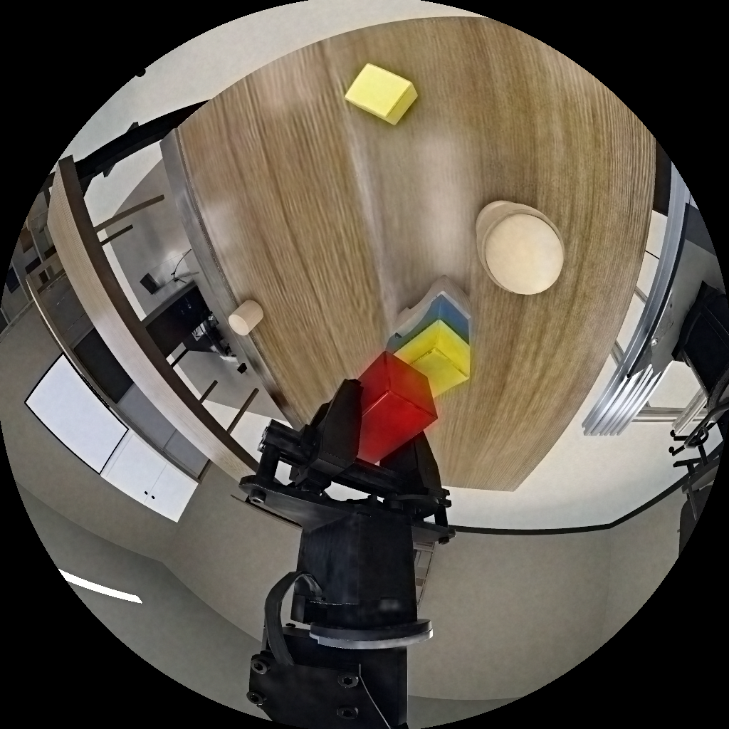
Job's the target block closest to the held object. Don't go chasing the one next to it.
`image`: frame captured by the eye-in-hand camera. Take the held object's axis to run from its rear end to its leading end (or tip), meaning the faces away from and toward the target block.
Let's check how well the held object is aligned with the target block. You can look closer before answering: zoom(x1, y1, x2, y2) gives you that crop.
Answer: zoom(240, 260, 500, 520)
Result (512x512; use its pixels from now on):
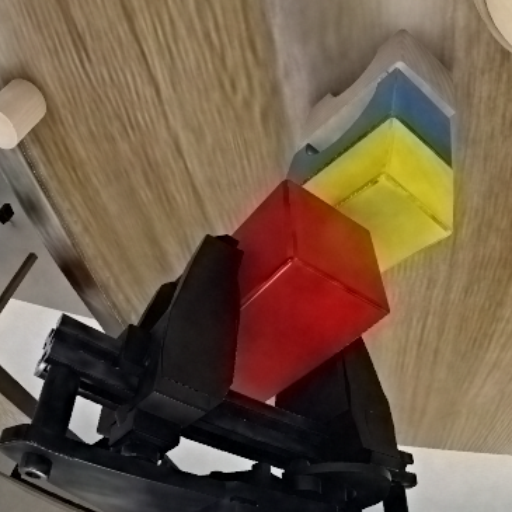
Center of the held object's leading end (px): (261, 271)
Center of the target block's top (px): (346, 250)
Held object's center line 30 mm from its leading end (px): (261, 352)
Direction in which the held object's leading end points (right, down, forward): [0.02, -0.59, 0.81]
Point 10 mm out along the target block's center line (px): (340, 275)
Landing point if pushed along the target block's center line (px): (273, 236)
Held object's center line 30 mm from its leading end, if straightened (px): (229, 357)
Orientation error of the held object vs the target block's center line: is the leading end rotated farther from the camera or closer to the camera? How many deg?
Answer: Farther, 10.5°
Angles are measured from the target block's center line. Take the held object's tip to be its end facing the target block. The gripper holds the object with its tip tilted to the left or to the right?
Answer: The tip is tilted to the left.
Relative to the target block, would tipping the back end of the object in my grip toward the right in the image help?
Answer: No
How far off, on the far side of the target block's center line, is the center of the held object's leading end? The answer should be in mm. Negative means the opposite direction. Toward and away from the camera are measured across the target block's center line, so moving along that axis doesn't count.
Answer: 3.1
